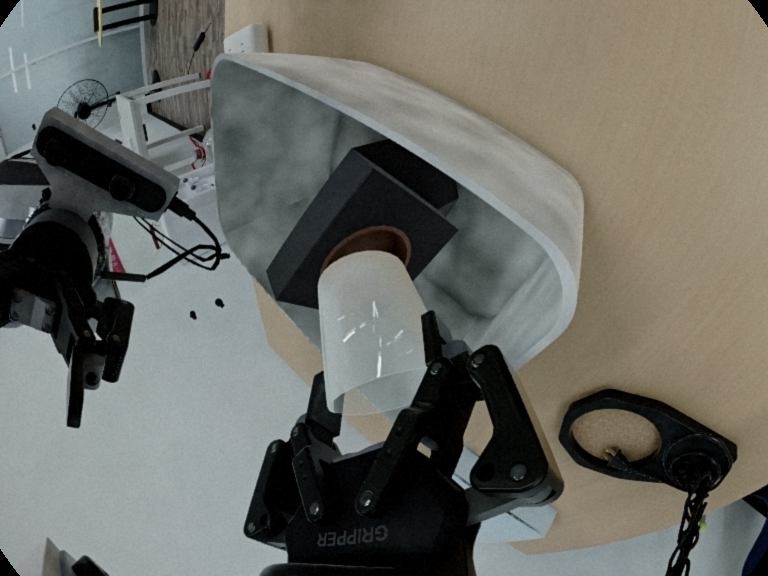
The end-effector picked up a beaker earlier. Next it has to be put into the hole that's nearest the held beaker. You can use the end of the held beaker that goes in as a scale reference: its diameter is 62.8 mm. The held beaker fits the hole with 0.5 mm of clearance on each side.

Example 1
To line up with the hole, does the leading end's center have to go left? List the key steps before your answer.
Leading end at [362, 281], hole at [367, 268]
Gap along the axis ≈ 9.2 mm
Pushed straight in, it lands at [356, 272]
Its miss has a component of 11.4 px left
Scale that way ≈ 1.44 px/mm
Offset = 11.4 / 1.44 = 7.9 mm
Answer: no

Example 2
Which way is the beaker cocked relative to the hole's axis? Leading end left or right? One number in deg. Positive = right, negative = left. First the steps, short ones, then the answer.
Leading end at [362, 281]
50 mm back along its center line: [380, 347]
If it were straight, that would be at [397, 337]
The difference has a component of 20.1 px left
At about 1.69 px/mm, that's 20.1 / 1.69 = 11.9 mm
Its back end leans asin(11.9 / 50) = 14° that way, so its leading end points right
Answer: 14

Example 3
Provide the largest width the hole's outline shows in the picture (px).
92 px

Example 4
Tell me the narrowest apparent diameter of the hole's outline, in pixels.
60 px

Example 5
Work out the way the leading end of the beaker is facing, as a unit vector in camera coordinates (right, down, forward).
[-0.25, -0.79, 0.56]

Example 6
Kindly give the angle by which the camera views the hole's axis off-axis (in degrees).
50°
